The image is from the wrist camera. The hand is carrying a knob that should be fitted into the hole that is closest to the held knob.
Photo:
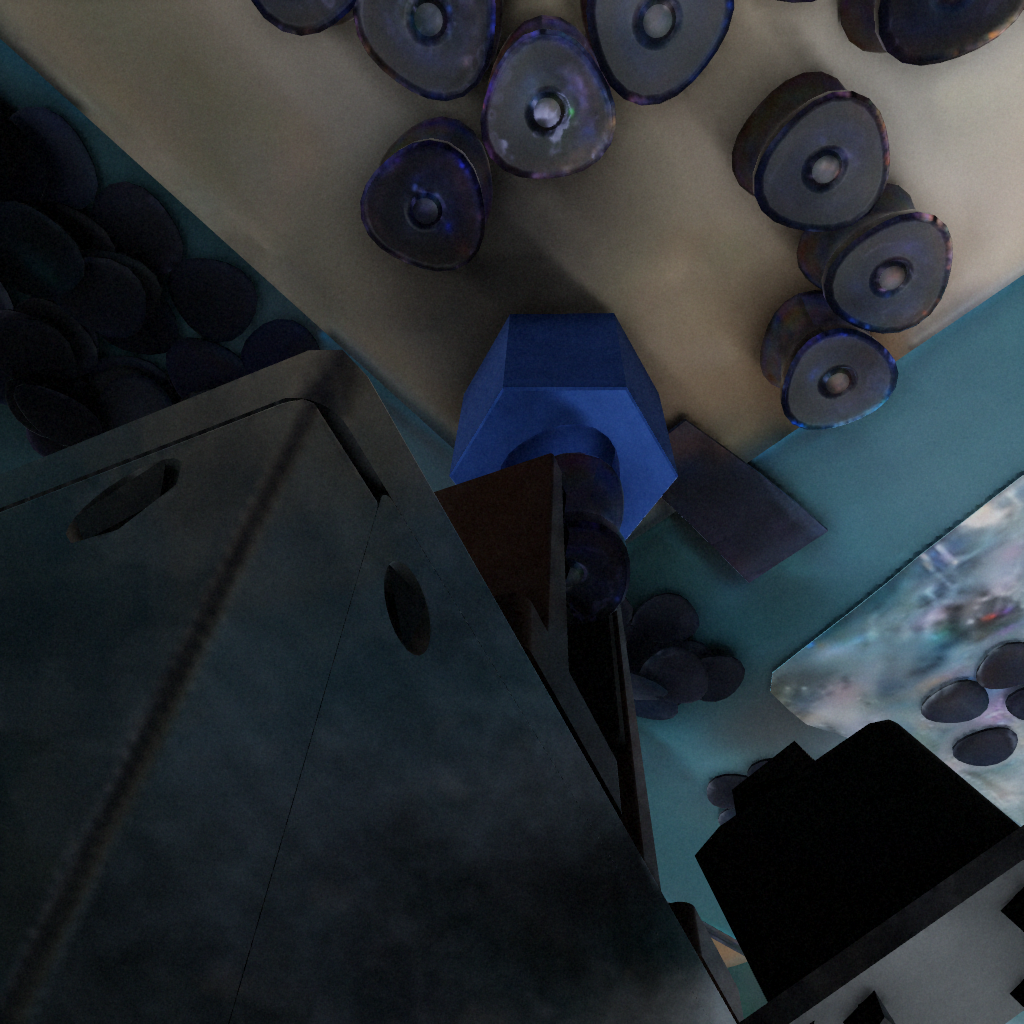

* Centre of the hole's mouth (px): (563,477)
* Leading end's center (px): (564,504)
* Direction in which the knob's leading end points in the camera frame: [0.04, -0.60, 0.80]
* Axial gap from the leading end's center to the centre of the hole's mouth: 11.8 mm
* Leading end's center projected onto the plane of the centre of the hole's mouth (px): (563,469)
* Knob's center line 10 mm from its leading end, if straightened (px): (565,536)
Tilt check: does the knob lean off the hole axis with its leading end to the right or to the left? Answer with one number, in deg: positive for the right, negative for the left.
0
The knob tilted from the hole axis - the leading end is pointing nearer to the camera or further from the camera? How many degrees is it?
0 deg
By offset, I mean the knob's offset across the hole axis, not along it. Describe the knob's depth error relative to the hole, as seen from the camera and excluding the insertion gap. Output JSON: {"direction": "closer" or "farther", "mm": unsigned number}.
{"direction": "closer", "mm": 2.0}
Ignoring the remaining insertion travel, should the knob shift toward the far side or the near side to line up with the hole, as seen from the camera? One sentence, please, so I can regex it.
It should shift toward the far side.
